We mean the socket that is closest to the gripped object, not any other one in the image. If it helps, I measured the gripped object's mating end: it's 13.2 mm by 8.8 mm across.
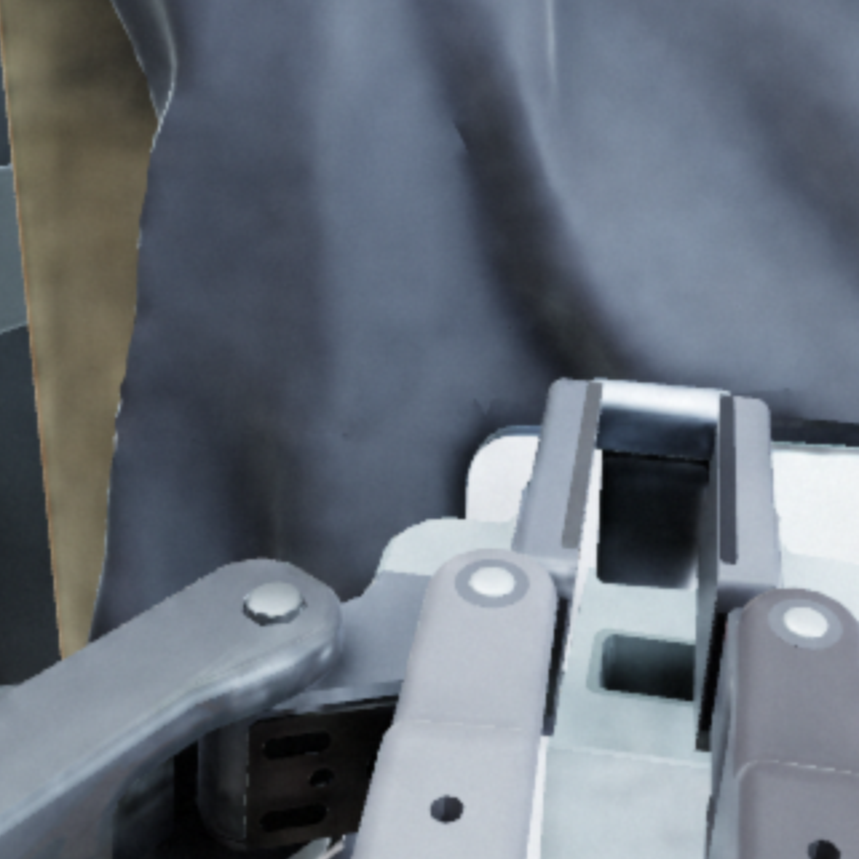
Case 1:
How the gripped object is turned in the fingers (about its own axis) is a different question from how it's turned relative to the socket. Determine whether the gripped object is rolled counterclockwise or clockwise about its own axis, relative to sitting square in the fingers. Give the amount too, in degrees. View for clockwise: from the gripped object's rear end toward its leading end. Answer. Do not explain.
1 degree clockwise

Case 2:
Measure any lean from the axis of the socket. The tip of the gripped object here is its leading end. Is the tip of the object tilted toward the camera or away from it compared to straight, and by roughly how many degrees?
Toward the camera, 2°

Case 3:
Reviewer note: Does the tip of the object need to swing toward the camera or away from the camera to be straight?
The tip needs to swing 2° away from the camera.

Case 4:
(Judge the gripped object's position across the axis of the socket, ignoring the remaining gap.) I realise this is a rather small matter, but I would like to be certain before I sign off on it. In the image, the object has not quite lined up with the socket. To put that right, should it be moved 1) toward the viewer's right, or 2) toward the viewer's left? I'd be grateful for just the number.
1

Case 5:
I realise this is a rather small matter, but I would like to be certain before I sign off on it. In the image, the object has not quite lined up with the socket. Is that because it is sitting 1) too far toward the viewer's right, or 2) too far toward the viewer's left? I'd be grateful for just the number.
2

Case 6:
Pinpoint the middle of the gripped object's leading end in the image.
[647, 571]

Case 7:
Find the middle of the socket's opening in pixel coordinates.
[655, 667]

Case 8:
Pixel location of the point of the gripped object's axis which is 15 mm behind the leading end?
[656, 469]

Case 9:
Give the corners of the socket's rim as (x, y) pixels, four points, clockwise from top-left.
[605, 632], [713, 647], [707, 703], [593, 688]

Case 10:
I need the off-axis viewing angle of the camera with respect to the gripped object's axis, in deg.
52

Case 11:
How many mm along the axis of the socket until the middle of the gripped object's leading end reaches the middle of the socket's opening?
15.4 mm

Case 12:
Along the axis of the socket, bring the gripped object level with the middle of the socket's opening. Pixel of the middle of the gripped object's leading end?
[638, 666]

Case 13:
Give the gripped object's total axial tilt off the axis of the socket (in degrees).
2
